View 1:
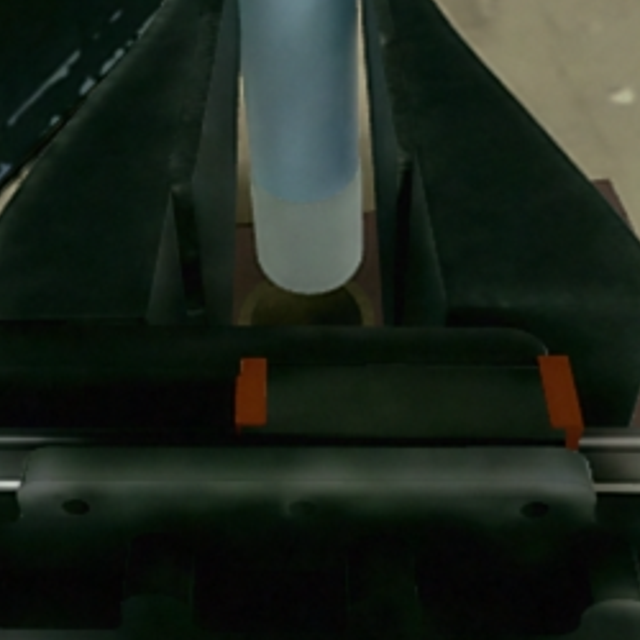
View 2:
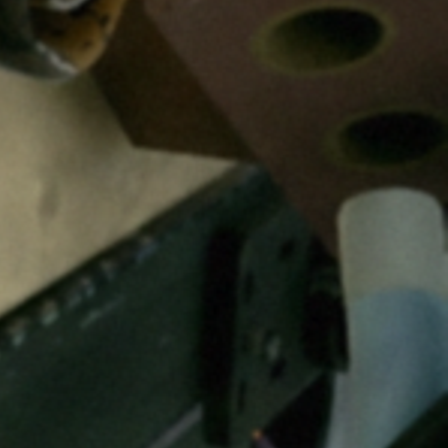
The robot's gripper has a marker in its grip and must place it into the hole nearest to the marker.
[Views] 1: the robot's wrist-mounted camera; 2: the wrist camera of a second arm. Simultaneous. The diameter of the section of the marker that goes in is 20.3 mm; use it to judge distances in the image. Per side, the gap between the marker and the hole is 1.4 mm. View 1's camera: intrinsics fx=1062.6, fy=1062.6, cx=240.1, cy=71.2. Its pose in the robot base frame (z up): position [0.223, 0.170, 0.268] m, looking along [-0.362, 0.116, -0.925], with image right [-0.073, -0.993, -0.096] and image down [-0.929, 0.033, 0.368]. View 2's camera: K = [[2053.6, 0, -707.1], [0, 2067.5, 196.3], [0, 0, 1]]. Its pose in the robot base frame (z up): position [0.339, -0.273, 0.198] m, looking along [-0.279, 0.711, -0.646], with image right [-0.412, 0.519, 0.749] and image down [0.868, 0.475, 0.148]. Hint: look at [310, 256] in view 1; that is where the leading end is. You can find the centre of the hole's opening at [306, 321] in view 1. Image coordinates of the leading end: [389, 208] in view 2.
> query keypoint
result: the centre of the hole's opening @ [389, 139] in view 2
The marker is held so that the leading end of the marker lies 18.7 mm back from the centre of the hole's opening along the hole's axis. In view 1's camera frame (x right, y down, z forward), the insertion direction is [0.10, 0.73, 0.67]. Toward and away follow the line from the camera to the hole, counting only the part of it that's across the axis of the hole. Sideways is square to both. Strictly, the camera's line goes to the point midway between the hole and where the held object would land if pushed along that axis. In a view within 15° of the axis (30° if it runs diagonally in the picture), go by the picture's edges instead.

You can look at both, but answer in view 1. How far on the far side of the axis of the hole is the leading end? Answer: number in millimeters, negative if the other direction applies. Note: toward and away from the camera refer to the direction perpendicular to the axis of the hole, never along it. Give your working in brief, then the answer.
View 1: leading end at [310, 256], hole at [306, 321]
View 2: leading end at [389, 208], hole at [389, 139]
Let g be the gap along the axis, d the offset away from view 1's camera, and s the offset to the right in view 1
s ≈ 2.1 mm
In view 1 it looks 12.3 mm out along the axis: 0.56 g + 0.83 d - 0.01 s = 12.3
In view 2 it looks 15.2 mm out along the axis: 0.86 g + 0.07 d - 0.5 s = 15.2
Solving: g = 18.7 mm, d = 2.2 mm
So: +2.2

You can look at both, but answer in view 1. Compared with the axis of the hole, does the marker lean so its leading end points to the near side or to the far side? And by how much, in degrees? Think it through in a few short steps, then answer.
If it were straight, the marker would be seen about 38° from end-on
It's seen about 41° from end-on
Its rear end leans 41 - 38 = 3° to the far side, so its leading end points to the near side
So: 3° to the near side

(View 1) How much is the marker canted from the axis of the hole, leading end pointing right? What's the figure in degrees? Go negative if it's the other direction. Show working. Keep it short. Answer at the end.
Leading end at [310, 256]
50 mm back along its center line: [299, 58]
If it were straight, that would be at [292, 71]
The difference has a component of 8.1 px right
At about 6.0 px/mm, that's 8.1 / 6.0 = 1.3 mm
Its rear end leans asin(1.3 / 50) = 1° that way, so its leading end points left
So: -1

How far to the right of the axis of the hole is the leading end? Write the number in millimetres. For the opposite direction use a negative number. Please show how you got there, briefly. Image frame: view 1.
Leading end at [310, 256], hole at [306, 321]
Gap along the axis ≈ 18.7 mm
Pushed straight in, it lands at [315, 311]
Its miss has a component of 10.1 px right
Scale that way ≈ 4.8 px/mm
Offset = 10.1 / 4.8 = 2.1 mm
So: +2.1
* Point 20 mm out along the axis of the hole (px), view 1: [299, 262]
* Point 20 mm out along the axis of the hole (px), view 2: [403, 215]
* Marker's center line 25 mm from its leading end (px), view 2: [398, 308]
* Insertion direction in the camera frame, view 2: [0.11, -0.86, 0.49]
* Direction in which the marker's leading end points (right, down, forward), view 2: [0.18, -0.86, 0.48]
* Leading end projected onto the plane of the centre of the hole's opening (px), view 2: [376, 137]

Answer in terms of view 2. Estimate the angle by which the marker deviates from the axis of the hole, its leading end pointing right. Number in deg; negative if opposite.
+4

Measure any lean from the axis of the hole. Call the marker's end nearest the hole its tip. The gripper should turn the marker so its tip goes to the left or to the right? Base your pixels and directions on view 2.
So the tip goes to the left.

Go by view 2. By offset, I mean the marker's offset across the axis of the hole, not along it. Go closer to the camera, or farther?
Farther.

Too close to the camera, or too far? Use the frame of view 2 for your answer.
Too close.
